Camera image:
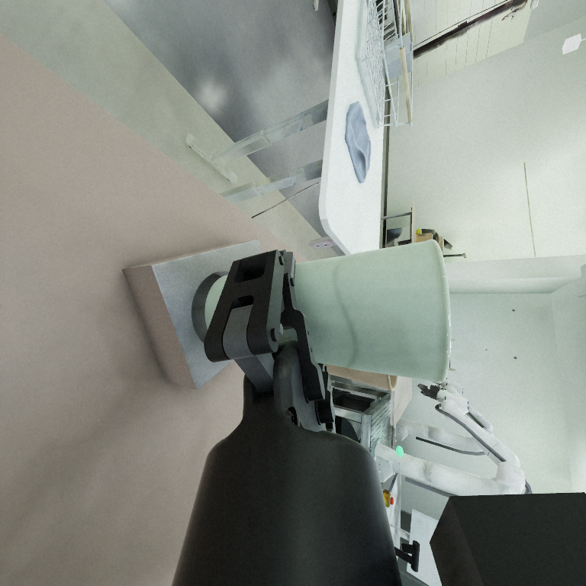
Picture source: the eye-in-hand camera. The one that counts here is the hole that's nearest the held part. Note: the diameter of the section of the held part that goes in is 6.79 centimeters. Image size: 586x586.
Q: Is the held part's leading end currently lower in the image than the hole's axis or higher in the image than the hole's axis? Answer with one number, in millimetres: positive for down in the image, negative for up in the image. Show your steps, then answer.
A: Leading end at [230, 311], hole at [226, 309]
Gap along the axis ≈ 5.1 mm
Pushed straight in, it lands at [226, 310]
Its miss has a component of 0.9 px down in the image
Scale that way ≈ 1.1 px/mm
Offset = 0.9 / 1.1 = 0.8 mm
=> 0.8
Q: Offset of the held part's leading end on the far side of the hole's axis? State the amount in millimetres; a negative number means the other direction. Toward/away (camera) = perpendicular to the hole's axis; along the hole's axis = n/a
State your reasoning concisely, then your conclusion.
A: Leading end at [230, 311], hole at [226, 309]
Gap along the axis ≈ 5.1 mm
Pushed straight in, it lands at [226, 310]
Its miss has a component of 0.1 px farther from the camera
Scale that way ≈ 0.84 px/mm
Offset = 0.1 / 0.84 = 0.1 mm
=> 0.1
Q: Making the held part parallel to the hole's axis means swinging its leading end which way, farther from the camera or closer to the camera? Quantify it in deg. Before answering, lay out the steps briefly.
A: Leading end at [230, 311]
50 mm back along its center line: [279, 310]
If it were straight, that would be at [275, 312]
The difference has a component of 5.4 px farther from the camera
At about 0.72 px/mm, that's 5.4 / 0.72 = 7.5 mm
Its rear end leans asin(7.5 / 50) = 9° that way, so its leading end points closer to the camera
=> 9° farther
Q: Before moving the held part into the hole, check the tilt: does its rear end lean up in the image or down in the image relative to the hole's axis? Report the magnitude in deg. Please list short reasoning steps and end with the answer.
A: Leading end at [230, 311]
50 mm back along its center line: [279, 310]
If it were straight, that would be at [275, 312]
The difference has a component of 2.5 px up in the image
At about 1.25 px/mm, that's 2.5 / 1.25 = 2.0 mm
Its rear end leans asin(2.0 / 50) = 2° that way, so its leading end points down in the image
=> 2° up
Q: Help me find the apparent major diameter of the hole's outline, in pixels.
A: 79
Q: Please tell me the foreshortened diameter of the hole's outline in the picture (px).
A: 61
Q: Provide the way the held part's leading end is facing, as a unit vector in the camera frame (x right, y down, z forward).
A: [-0.92, 0.04, 0.39]
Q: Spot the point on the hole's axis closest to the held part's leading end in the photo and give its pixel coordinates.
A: [230, 310]
